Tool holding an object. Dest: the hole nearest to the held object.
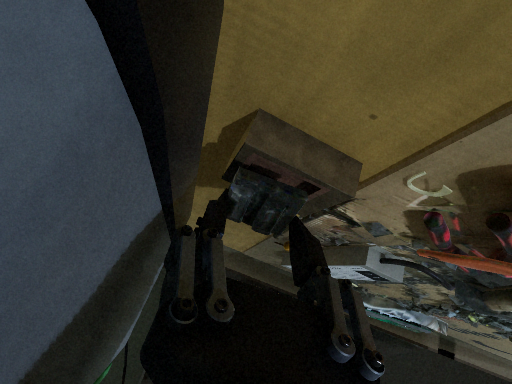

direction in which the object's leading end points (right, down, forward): [0.05, -0.63, 0.78]
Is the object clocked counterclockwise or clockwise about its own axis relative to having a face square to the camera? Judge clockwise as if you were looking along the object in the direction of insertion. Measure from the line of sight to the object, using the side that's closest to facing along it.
clockwise
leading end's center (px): (261, 198)
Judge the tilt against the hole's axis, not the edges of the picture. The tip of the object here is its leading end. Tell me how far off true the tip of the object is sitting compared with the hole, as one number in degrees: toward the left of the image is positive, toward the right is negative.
11°
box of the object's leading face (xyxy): [220, 166, 304, 226]
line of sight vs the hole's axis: 65 degrees
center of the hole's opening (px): (278, 182)
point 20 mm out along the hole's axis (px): (271, 204)
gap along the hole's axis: 20.5 mm
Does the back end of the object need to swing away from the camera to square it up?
Yes
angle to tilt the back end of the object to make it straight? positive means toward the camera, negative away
-30°
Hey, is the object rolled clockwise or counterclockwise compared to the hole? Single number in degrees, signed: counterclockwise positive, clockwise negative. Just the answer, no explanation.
1
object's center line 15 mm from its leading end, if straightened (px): (254, 216)
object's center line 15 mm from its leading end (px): (260, 211)
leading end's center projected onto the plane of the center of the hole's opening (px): (269, 175)
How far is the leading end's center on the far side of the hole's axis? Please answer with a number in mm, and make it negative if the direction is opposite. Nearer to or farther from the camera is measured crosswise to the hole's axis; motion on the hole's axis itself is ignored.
-6.3
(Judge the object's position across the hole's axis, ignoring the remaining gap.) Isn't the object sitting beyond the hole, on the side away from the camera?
No
